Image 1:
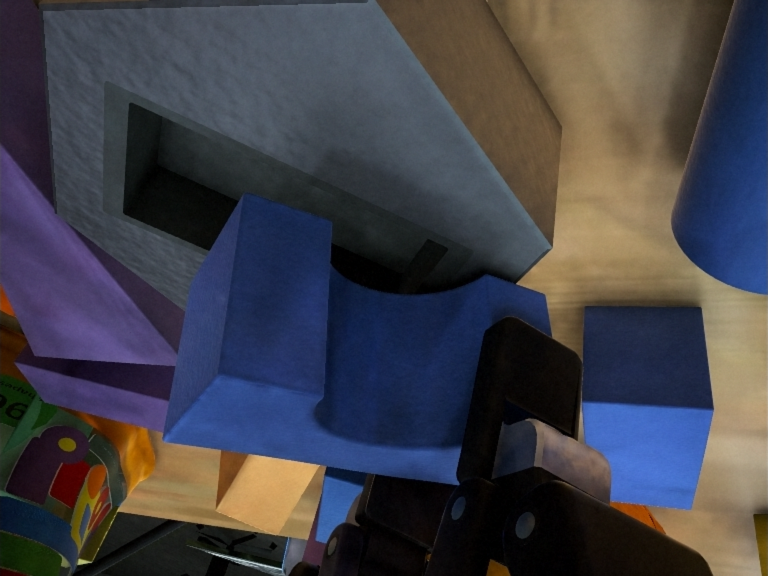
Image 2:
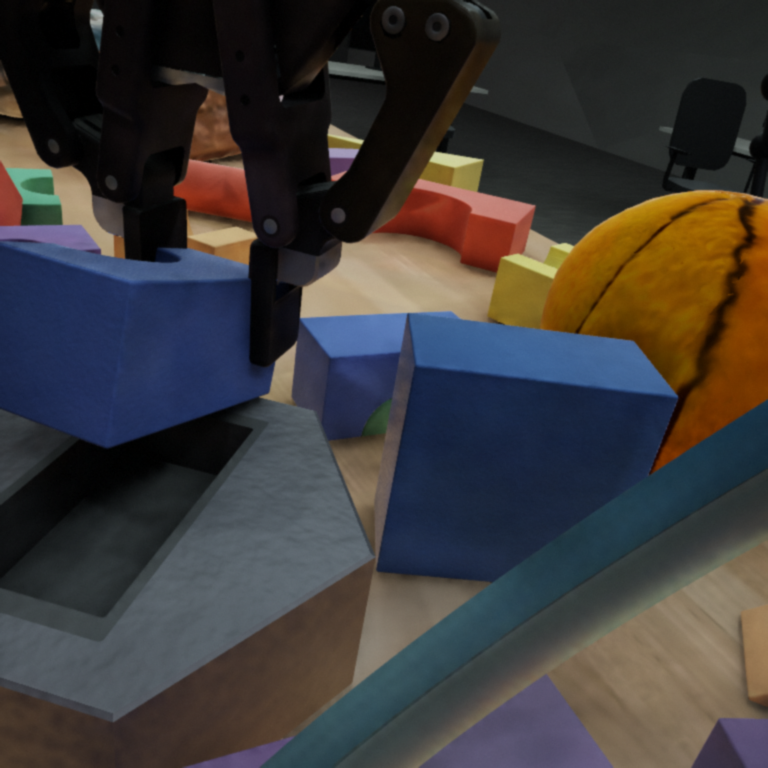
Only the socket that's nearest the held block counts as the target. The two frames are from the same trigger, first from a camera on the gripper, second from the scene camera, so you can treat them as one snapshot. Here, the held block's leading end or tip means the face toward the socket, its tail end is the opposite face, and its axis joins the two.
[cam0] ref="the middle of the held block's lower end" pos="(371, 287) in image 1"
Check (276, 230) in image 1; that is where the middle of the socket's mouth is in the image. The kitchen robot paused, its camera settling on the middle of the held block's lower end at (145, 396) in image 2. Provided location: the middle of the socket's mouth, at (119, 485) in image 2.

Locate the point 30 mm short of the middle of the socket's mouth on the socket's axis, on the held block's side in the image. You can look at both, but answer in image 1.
(230, 328)
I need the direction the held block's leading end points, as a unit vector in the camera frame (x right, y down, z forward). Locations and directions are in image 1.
[0.00, -0.85, 0.52]
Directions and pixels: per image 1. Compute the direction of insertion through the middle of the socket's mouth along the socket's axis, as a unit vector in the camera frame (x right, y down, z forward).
[0.22, -0.76, 0.61]
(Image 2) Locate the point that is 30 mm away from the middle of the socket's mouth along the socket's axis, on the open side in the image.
(115, 378)
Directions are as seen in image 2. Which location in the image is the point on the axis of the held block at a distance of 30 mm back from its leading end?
(161, 289)
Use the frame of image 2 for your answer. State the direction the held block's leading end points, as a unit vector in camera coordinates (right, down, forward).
[-0.23, 0.95, 0.23]
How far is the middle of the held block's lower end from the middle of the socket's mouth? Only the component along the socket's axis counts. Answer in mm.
10 mm
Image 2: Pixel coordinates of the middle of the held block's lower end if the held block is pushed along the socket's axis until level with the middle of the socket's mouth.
(145, 428)
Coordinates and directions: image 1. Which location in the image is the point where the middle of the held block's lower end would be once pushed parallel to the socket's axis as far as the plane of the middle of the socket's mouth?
(381, 255)
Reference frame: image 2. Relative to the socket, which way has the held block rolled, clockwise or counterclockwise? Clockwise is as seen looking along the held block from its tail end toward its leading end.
clockwise
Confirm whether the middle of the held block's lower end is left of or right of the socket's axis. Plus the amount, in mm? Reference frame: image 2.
right, 7 mm
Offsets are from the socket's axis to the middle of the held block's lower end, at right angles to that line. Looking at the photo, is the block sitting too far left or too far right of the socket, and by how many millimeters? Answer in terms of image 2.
Too far right, 7 mm
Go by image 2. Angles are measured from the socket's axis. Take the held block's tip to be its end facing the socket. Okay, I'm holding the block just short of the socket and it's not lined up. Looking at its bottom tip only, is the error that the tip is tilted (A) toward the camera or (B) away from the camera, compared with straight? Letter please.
A
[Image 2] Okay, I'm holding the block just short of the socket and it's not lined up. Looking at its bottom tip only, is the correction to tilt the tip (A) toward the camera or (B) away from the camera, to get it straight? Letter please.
B
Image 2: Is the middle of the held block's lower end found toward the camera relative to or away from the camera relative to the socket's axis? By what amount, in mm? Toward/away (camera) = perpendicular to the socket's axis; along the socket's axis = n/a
away, 26 mm
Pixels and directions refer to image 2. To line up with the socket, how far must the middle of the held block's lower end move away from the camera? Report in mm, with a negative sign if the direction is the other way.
-26
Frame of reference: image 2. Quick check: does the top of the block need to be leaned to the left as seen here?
Yes.
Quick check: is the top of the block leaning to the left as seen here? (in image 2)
No.
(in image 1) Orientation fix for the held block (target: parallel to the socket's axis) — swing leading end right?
yes
